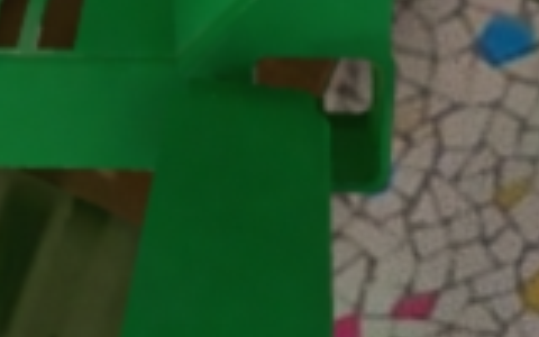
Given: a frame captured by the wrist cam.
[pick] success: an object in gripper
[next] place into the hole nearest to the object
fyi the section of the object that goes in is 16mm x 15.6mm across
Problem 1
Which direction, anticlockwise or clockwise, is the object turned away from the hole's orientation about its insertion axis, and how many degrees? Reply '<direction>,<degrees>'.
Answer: clockwise,5
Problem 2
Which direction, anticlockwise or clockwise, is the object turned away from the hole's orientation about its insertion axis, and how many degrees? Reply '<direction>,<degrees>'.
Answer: clockwise,5
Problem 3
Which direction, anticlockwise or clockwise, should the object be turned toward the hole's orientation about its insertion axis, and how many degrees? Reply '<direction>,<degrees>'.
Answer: anticlockwise,5
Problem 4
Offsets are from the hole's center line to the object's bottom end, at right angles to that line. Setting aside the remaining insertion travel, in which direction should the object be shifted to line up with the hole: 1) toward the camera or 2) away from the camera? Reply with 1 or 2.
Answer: 1
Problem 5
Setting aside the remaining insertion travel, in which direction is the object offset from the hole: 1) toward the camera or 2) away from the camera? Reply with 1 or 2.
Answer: 2
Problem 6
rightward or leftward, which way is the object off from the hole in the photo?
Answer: leftward
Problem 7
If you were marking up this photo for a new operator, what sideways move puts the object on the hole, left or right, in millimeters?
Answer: Right, 8.7 mm
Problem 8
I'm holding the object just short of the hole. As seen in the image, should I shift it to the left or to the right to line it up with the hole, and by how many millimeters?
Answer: To the right, 8.7 mm
